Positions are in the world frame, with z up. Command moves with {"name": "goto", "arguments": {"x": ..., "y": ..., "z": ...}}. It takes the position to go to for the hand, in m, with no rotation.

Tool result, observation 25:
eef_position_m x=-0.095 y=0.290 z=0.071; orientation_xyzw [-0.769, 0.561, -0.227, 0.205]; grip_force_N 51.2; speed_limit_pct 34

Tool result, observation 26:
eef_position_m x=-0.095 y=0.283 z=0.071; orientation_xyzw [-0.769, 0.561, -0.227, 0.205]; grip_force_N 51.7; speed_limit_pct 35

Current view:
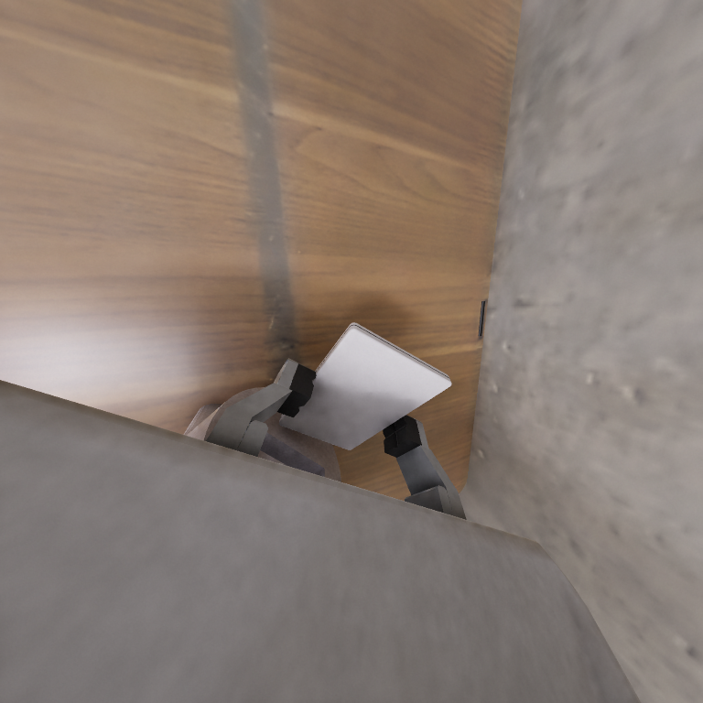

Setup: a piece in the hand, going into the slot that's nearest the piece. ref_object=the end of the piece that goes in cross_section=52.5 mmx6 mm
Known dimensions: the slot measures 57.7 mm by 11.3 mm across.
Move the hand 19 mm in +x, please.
{"name": "goto", "arguments": {"x": -0.076, "y": 0.283, "z": 0.071}}
